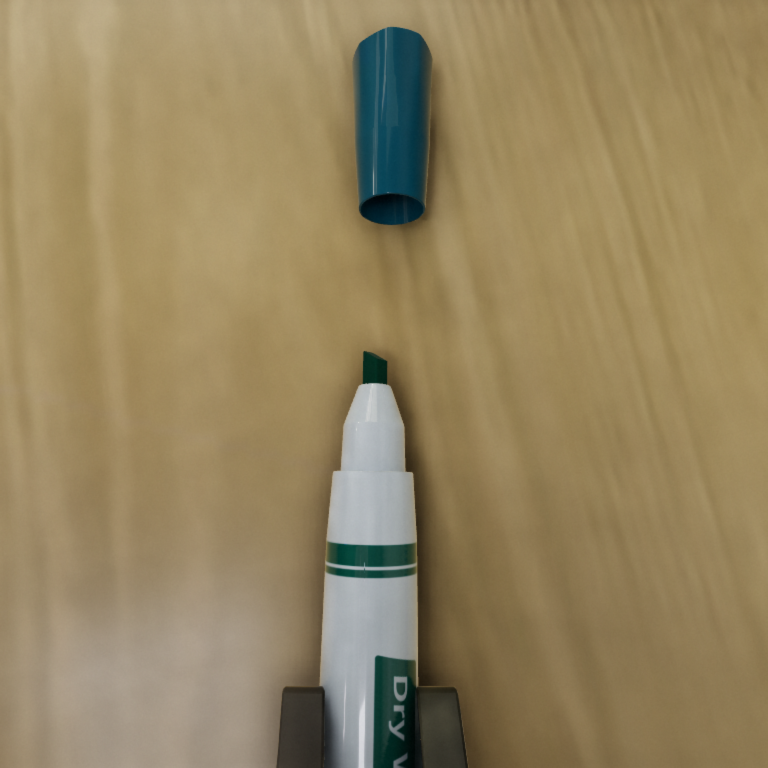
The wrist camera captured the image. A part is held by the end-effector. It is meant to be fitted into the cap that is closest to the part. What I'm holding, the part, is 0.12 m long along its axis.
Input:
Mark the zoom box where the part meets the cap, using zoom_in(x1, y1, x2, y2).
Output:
zoom_in(160, 110, 560, 510)
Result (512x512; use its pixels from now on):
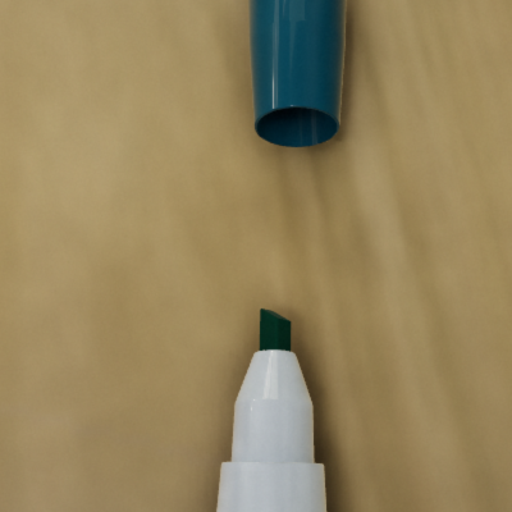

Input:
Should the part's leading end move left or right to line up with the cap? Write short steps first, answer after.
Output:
Leading end at (272, 307), cap at (296, 128)
Gap along the axis ≈ 29.1 mm
Pushed straight in, it lands at (273, 137)
Its miss has a component of 23.3 px left
Scale that way ≈ 6.09 px/mm
Offset = 23.3 / 6.09 = 3.8 mm
Final answer: Right

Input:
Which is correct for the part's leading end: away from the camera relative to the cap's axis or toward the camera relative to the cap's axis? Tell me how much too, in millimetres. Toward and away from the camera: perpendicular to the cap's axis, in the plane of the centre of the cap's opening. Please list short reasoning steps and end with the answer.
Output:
Leading end at (272, 307), cap at (296, 128)
Gap along the axis ≈ 29.1 mm
Pushed straight in, it lands at (273, 137)
Its miss has a component of 9.8 px away from the camera
Scale that way ≈ 2.9 px/mm
Offset = 9.8 / 2.9 = 3.4 mm
Final answer: Away, 3.4 mm

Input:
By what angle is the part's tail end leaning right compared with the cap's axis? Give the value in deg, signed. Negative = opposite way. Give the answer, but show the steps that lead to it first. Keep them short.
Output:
Leading end at (272, 307)
30 mm back along its center line: (268, 500)
If it were straight, that would be at (270, 499)
The difference has a component of 2.5 px left
At about 6.58 px/mm, that's 2.5 / 6.58 = 0.4 mm
Its tail end leans asin(0.4 / 30) = 1° that way, so its leading end points right
Final answer: -1

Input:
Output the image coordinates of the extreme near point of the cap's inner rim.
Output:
(297, 107)

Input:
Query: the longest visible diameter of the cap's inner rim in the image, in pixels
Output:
80 px

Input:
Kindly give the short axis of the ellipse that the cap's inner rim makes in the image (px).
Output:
39 px

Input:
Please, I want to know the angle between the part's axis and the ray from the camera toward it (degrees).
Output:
76°

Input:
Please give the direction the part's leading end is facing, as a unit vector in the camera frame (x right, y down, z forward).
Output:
[0.02, -0.98, 0.19]

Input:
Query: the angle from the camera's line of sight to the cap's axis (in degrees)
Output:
63°

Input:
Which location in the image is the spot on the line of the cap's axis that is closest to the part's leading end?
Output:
(296, 303)
